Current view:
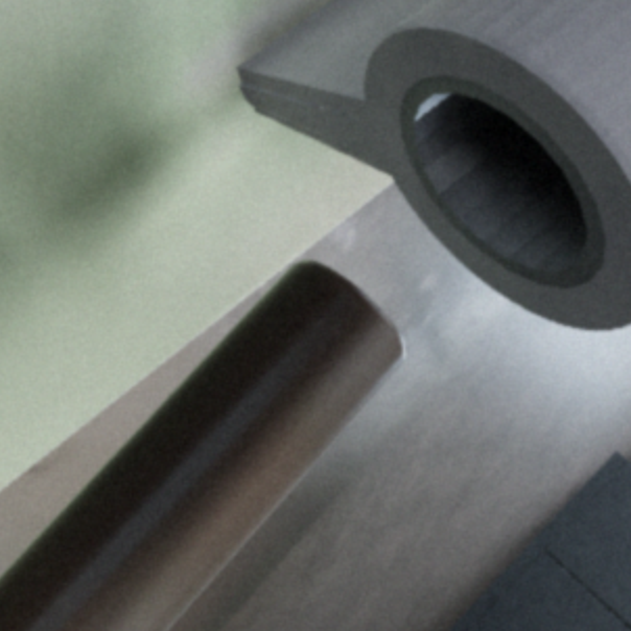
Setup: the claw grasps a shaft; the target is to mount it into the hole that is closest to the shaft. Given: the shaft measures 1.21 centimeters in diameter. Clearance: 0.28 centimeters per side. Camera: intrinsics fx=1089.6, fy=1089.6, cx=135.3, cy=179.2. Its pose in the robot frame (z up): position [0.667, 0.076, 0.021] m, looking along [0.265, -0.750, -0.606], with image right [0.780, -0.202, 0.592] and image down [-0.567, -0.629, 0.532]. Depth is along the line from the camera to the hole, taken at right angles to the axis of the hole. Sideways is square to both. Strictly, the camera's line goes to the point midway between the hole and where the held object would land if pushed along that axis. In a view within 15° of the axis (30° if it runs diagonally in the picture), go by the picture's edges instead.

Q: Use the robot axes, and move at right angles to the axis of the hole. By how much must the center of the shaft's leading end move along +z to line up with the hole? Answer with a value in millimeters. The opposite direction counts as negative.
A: 2.4

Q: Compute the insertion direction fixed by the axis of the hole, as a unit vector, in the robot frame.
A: [1.00, 0.00, 0.00]

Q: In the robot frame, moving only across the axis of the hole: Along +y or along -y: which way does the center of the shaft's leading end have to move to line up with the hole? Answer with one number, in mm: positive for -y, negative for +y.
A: -5.7

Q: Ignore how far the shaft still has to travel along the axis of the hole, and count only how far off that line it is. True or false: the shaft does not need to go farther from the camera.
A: True

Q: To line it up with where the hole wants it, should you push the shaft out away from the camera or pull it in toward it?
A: Pull in

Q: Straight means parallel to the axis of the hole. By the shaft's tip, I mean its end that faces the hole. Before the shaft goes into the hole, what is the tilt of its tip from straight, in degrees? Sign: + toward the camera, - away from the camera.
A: +5°

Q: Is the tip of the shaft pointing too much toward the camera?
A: Yes

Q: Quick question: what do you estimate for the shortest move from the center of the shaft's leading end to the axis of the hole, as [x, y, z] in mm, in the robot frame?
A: [0.0, 5.7, 2.4]

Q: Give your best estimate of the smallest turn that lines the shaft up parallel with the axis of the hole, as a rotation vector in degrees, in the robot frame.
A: [0, -5, -8]

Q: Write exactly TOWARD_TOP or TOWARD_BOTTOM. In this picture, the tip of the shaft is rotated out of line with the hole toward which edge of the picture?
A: TOWARD_TOP

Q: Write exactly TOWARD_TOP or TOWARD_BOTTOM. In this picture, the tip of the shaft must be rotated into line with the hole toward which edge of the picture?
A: TOWARD_BOTTOM
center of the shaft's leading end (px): (354, 305)
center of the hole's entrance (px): (494, 183)
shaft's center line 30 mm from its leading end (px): (105, 578)
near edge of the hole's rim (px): (541, 145)
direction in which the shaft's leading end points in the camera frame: [0.69, -0.69, 0.22]
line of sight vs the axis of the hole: 60°
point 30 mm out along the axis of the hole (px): (217, 411)
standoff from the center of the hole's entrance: 14.0 mm
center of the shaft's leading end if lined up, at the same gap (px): (372, 284)
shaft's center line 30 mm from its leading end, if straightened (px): (70, 538)
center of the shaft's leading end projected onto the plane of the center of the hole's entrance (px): (469, 210)
